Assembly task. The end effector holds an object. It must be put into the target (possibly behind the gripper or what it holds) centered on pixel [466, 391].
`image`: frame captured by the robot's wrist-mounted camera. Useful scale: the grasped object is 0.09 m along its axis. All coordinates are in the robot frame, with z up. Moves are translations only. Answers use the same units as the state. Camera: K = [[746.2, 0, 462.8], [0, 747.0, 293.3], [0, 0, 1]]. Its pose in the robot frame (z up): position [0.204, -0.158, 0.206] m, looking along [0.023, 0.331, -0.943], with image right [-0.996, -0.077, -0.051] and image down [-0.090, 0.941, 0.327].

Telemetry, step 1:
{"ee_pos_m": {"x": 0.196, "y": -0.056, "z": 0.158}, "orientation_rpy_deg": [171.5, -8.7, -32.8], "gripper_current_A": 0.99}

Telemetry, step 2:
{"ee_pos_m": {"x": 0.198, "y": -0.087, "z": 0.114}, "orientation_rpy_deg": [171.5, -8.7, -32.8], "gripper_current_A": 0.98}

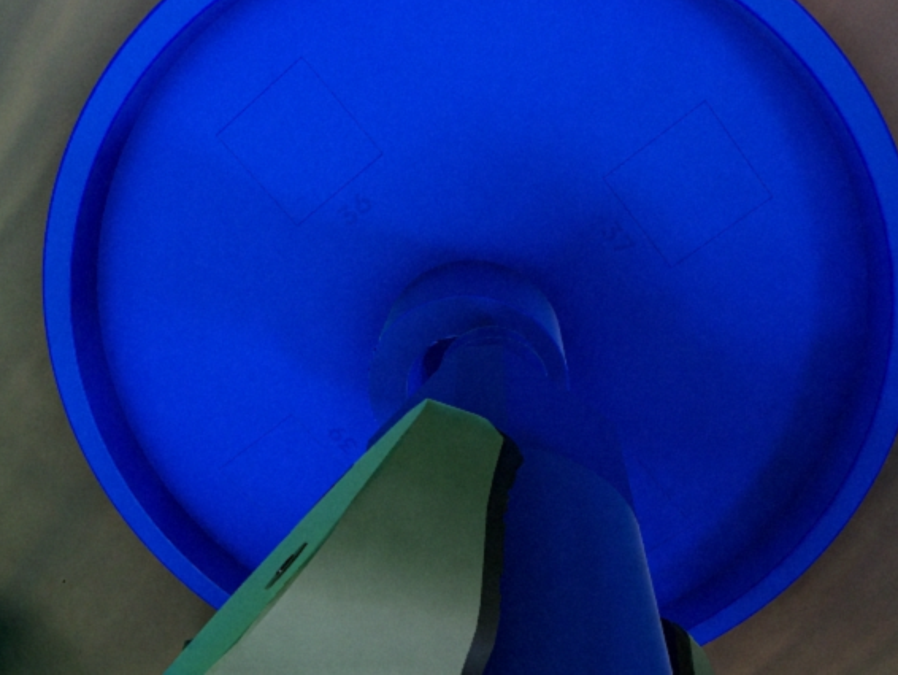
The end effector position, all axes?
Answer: {"x": 0.198, "y": -0.087, "z": 0.114}
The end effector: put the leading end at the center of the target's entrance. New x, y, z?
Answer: {"x": 0.203, "y": -0.076, "z": 0.109}
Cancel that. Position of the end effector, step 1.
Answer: {"x": 0.196, "y": -0.056, "z": 0.158}
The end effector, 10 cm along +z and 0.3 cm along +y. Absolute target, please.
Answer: {"x": 0.198, "y": -0.084, "z": 0.214}
